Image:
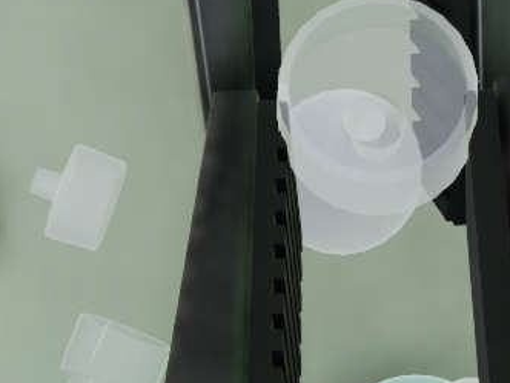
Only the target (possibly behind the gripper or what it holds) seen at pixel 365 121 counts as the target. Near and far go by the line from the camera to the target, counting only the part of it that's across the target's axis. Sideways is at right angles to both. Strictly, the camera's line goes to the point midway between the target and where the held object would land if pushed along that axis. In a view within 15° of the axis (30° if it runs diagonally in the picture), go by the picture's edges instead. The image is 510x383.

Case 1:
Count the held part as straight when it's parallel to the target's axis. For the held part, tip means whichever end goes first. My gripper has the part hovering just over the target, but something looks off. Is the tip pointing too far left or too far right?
Too far right.
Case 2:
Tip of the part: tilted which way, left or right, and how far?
7.0° to the right
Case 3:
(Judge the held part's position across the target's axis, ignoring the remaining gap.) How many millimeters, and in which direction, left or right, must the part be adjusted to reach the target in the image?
2 mm, left
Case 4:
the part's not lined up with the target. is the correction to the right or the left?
to the left
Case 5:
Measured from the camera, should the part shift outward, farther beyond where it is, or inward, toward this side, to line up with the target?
Outward
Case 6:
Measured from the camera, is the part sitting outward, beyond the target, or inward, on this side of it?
Inward
